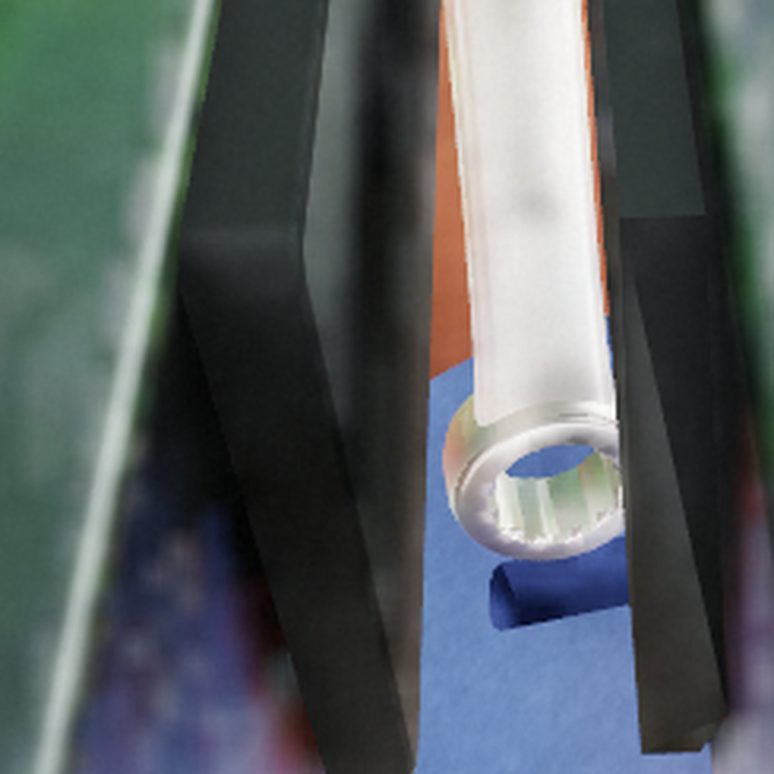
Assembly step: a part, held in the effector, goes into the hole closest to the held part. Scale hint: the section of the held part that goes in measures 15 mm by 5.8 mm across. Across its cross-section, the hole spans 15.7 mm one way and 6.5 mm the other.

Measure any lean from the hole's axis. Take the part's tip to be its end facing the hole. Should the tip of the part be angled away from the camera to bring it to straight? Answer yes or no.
no
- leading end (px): (555, 533)
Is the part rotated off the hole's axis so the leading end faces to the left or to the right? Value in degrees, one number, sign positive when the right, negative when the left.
-11
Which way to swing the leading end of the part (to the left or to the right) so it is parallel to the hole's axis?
right
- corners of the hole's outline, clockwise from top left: (489, 565), (679, 524), (687, 592), (488, 633)
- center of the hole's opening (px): (585, 578)
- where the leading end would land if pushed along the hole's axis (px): (590, 621)
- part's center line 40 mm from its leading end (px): (516, 97)
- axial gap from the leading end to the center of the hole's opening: 9 mm
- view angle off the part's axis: 38°
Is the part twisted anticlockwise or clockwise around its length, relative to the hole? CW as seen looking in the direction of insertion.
anticlockwise
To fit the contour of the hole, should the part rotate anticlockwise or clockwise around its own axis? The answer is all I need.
clockwise
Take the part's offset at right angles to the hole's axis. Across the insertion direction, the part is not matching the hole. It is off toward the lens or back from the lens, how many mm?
Toward the lens, 4 mm.
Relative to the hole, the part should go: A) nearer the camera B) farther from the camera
B
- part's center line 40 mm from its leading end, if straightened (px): (376, 89)
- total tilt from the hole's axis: 14°
